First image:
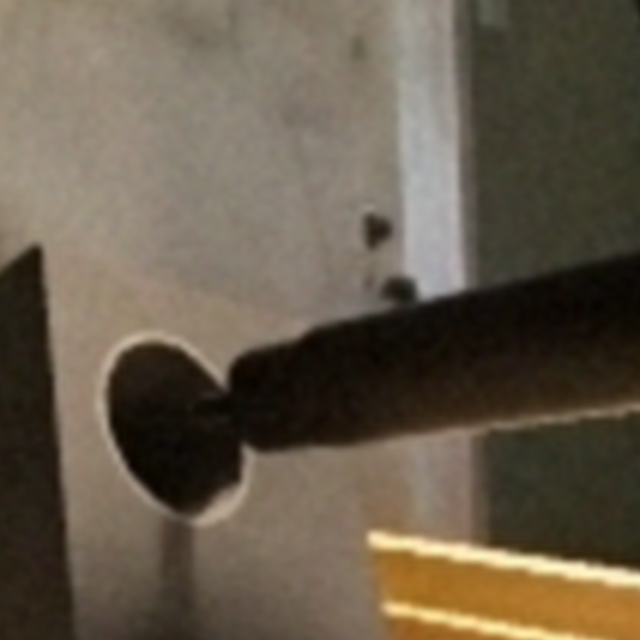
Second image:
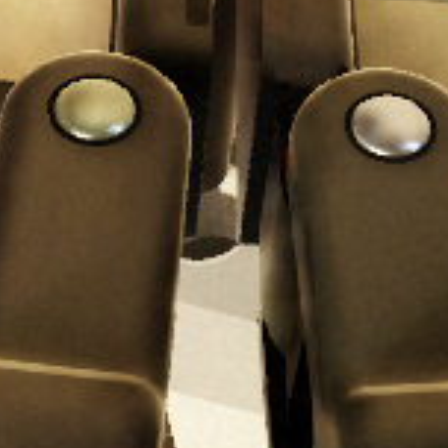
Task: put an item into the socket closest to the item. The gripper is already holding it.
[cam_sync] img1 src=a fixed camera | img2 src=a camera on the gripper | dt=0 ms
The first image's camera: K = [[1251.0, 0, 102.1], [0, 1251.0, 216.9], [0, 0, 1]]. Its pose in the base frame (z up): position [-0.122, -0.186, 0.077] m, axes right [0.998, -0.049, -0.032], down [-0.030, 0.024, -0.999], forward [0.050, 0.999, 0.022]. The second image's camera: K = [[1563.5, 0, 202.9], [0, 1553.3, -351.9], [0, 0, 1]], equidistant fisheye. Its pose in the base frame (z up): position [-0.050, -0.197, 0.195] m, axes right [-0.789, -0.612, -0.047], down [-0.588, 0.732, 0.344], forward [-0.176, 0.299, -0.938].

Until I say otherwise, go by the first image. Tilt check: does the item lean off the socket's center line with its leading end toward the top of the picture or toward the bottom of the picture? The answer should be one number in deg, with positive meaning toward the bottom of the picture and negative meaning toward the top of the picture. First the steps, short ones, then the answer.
Leading end at (197, 412)
20 mm back along its center line: (439, 367)
If it were straight, that would be at (440, 281)
The difference has a component of 74.2 px toward the bottom of the picture
At about 19.05 px/mm, that's 74.2 / 19.05 = 3.9 mm
Its tail end leans asin(3.9 / 20) = 11° that way, so its leading end points toward the top of the picture
Final answer: -11

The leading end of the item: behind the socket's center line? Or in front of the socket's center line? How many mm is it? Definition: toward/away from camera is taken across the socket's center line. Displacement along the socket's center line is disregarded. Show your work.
The first image: leading end at (197, 412), socket at (177, 425)
The second image: leading end at (194, 205), socket at (198, 209)
Let g be the gap along the axis, d the offset away from the first image's camera, and s the offset downward in the first image
s ≈ -0.2 mm
In the first image it looks 1.5 mm out along the axis: 0.74 g + 0.67 d = 1.5
In the second image it looks -0.4 mm across the axis (right is positive): -1.0 d - 0.02 s = -0.4
Solving: g = 1.7 mm, d = 0.4 mm
Final answer: Behind, 0.4 mm

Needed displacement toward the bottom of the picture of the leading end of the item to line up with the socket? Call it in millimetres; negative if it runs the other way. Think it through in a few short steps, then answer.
Leading end at (197, 412), socket at (177, 425)
Gap along the axis ≈ 1.7 mm
Pushed straight in, it lands at (179, 421)
Its miss has a component of 2.7 px toward the top of the picture
Scale that way ≈ 15.46 px/mm
Offset = 2.7 / 15.46 = 0.2 mm
Final answer: 0.2

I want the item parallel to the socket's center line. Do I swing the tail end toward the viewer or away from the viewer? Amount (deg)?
Away, 10°
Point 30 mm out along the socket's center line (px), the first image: (569, 215)
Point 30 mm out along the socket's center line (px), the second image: (172, 79)
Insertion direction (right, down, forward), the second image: [0.08, 0.70, 0.71]
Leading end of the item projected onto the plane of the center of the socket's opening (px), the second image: (195, 212)

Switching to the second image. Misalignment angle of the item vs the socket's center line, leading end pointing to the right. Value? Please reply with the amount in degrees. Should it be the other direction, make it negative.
-10

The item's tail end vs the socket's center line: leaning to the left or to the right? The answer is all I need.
Right
